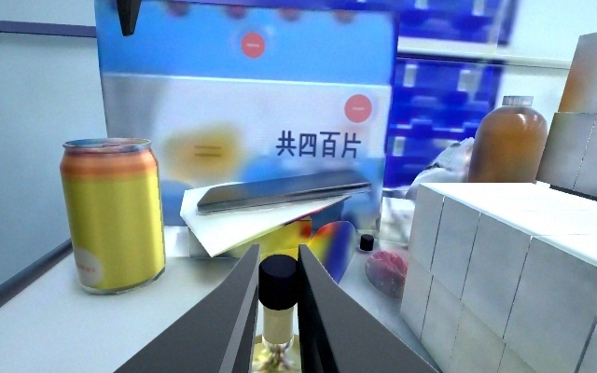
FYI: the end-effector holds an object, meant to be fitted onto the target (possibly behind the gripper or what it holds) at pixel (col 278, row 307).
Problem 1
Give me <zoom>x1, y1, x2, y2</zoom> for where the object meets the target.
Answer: <zoom>240, 240, 350, 350</zoom>
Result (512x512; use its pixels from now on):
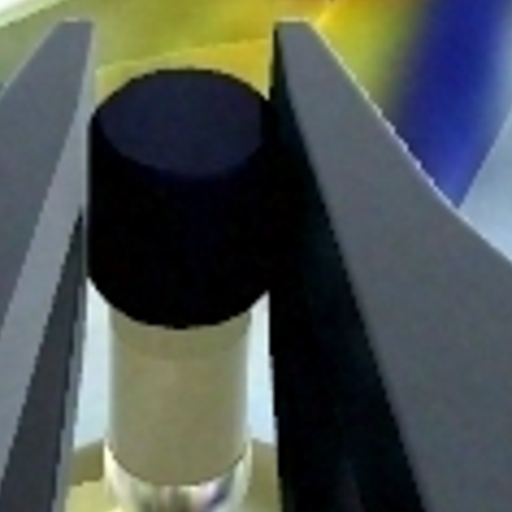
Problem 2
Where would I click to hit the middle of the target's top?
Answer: [181, 313]
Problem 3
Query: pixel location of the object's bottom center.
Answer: [182, 264]
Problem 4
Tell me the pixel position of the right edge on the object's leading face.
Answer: [278, 264]
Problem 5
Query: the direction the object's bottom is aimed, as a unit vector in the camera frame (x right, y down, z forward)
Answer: [-0.05, 0.93, 0.36]
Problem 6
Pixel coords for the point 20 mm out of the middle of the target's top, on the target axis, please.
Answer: [186, 90]
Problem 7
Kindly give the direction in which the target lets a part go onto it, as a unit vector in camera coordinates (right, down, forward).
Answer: [-0.04, 0.97, 0.26]
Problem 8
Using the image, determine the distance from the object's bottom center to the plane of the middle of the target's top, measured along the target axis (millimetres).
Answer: 5 mm
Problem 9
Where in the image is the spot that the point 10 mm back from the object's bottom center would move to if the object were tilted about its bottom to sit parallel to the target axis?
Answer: [185, 151]
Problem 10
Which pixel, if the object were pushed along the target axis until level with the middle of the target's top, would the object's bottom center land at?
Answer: [181, 319]
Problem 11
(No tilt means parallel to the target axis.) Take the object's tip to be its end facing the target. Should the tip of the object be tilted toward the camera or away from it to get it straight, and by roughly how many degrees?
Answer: Toward the camera, 6°
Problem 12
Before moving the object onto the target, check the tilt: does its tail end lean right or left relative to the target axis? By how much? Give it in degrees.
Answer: 0 degrees
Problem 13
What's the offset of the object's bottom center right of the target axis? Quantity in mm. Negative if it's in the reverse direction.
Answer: 0
